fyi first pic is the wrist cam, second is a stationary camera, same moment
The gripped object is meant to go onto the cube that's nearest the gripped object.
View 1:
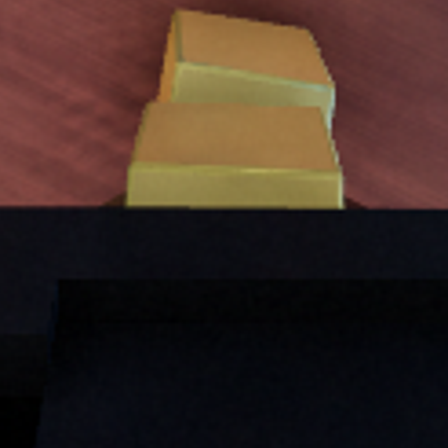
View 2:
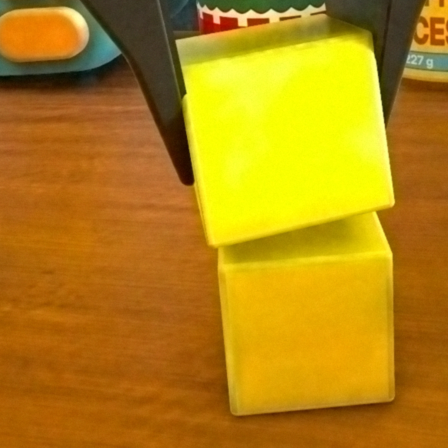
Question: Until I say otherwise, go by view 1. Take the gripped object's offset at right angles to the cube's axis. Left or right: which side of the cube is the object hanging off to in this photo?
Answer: left

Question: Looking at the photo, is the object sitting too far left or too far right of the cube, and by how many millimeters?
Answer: Too far left, 2.9 mm

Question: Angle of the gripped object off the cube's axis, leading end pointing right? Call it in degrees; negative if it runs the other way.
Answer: 3

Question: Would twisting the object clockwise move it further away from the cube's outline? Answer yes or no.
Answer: No

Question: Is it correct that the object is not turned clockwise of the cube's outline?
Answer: Yes

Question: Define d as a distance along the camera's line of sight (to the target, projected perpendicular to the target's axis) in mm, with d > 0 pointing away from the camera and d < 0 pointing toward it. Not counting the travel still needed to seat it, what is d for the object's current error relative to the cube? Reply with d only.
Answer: 2.3

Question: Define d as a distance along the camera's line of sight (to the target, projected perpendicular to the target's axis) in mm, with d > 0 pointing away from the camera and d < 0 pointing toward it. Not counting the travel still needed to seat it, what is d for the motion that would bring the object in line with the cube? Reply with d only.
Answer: -2.3

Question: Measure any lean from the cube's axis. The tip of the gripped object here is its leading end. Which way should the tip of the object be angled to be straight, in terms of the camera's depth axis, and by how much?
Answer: Toward the camera, 7°

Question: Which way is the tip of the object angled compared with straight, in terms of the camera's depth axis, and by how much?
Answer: Away from the camera, 7°
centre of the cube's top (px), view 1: (242, 161)
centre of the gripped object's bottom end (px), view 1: (231, 196)
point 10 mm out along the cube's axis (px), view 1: (248, 192)
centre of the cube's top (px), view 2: (298, 217)
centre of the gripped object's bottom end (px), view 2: (286, 199)
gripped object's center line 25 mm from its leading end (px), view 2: (264, 60)
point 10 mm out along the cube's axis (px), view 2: (295, 166)
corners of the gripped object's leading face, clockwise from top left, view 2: (193, 191), (347, 158), (397, 208), (209, 252)
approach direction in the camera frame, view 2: [0.05, 0.96, 0.27]
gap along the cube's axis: 5.4 mm
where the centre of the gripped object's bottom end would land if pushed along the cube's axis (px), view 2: (288, 227)
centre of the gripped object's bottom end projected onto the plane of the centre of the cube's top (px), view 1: (228, 179)
